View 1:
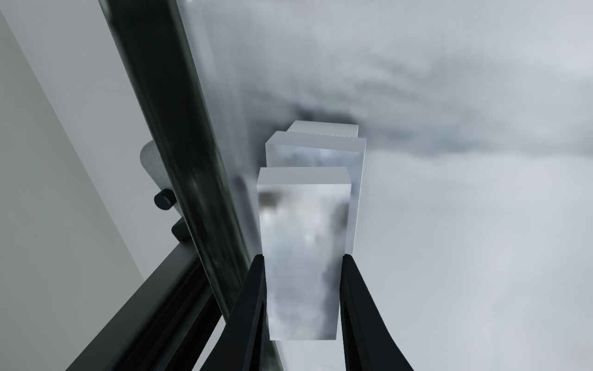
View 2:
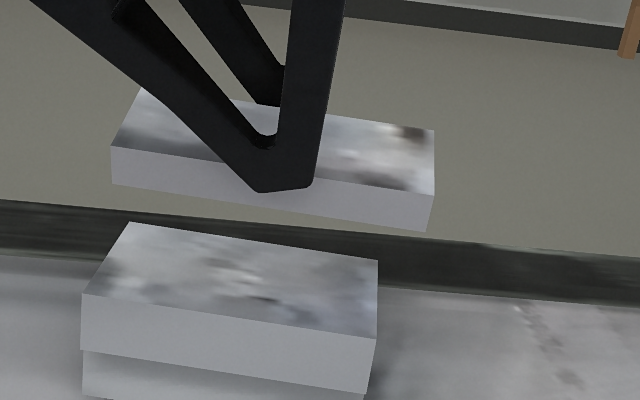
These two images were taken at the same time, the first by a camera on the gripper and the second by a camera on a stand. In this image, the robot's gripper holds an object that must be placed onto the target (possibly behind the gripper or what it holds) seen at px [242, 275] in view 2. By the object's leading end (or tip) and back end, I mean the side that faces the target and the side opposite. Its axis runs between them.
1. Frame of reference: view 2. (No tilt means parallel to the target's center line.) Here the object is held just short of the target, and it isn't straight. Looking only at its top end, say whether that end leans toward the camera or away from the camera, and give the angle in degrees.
Toward the camera, 15°
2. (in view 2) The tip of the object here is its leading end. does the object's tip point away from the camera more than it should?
yes
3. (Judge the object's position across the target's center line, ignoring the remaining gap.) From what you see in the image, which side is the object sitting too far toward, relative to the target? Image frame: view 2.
The right
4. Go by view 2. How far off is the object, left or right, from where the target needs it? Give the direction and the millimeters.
6 mm right
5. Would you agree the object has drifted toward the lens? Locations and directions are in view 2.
Yes
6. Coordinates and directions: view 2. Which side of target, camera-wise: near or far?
Near.
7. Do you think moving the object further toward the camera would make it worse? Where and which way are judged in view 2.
Yes
